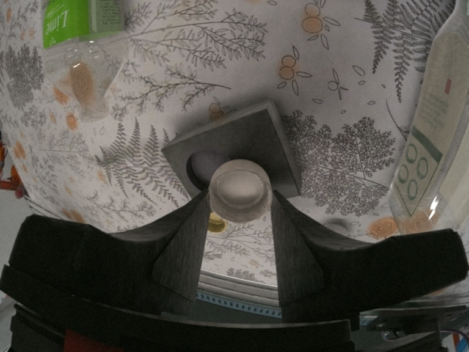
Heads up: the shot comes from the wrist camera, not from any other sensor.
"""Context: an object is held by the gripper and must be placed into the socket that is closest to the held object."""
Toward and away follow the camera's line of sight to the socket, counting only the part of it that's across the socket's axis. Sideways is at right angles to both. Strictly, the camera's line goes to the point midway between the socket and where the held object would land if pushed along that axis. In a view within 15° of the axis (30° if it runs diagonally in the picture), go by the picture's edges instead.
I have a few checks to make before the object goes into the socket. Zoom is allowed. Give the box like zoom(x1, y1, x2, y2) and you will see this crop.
zoom(120, 60, 330, 270)
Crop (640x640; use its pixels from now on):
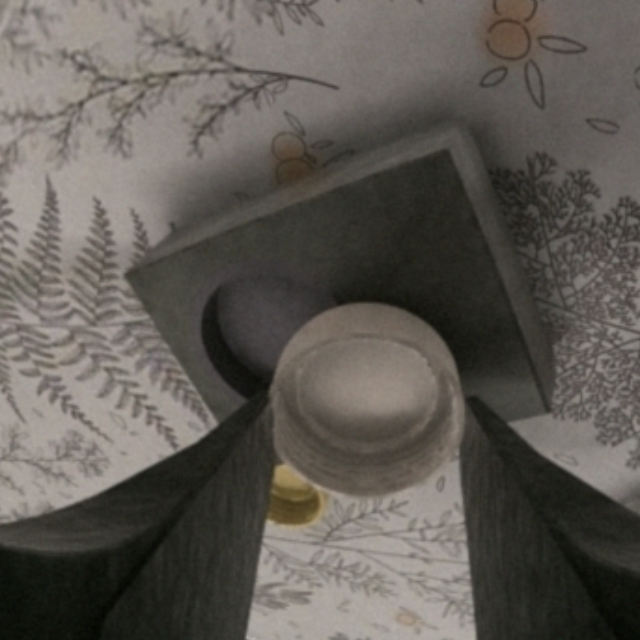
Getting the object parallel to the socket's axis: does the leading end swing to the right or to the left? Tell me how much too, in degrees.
Right, 9 degrees
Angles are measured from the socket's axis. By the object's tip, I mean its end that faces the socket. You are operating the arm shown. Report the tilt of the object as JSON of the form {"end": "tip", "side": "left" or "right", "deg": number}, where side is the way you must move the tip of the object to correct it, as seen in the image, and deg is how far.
{"end": "tip", "side": "right", "deg": 9}
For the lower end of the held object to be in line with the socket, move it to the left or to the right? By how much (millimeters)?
Left, 21.7 mm
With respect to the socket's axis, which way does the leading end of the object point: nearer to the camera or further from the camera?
Further
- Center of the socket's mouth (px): (278, 347)
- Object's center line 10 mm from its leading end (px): (366, 406)
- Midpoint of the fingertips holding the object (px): (367, 384)
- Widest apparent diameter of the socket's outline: 171 px
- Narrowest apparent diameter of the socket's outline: 132 px
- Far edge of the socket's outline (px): (253, 403)
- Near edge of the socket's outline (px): (308, 282)
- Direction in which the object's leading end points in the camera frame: [0.04, -0.45, 0.89]
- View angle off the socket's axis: 40 degrees
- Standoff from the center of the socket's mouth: 7.4 mm
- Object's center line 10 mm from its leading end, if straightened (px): (355, 410)
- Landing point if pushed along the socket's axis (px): (374, 364)
